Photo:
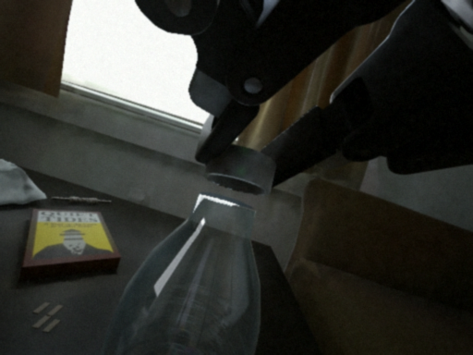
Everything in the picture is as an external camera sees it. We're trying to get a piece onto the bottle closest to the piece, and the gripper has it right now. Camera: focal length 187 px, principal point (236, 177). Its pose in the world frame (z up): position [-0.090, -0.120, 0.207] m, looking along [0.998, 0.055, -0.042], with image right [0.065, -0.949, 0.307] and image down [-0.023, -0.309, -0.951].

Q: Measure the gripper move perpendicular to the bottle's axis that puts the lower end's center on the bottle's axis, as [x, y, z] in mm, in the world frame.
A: [-1.1, 1.2, 0.0]

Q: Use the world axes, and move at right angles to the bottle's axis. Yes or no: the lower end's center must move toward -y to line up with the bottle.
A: No

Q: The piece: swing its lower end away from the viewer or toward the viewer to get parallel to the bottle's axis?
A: Away

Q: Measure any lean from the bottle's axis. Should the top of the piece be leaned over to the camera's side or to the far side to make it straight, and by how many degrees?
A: To the camera's side, 15 degrees.

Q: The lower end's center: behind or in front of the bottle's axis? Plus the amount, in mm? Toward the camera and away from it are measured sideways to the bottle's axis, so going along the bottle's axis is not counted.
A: Unclear from this view: probably between 5 mm in front and 5 mm behind. I'd look again from closer, or from another side.

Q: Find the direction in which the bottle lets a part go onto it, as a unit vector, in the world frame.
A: [0.00, 0.00, -1.00]

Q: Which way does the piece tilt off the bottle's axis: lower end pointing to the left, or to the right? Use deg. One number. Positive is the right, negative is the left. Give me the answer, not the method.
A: 2

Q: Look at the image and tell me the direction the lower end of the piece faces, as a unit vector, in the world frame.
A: [-0.26, -0.05, -0.96]

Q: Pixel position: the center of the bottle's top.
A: (227, 201)

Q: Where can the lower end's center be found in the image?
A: (236, 185)

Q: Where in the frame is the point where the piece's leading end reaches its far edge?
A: (234, 190)

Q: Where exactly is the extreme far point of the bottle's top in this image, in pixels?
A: (229, 197)

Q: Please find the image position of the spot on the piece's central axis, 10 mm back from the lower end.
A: (242, 163)

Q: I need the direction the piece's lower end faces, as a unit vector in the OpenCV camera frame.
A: [-0.26, 0.94, -0.22]

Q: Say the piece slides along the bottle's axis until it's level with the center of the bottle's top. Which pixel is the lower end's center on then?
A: (230, 202)
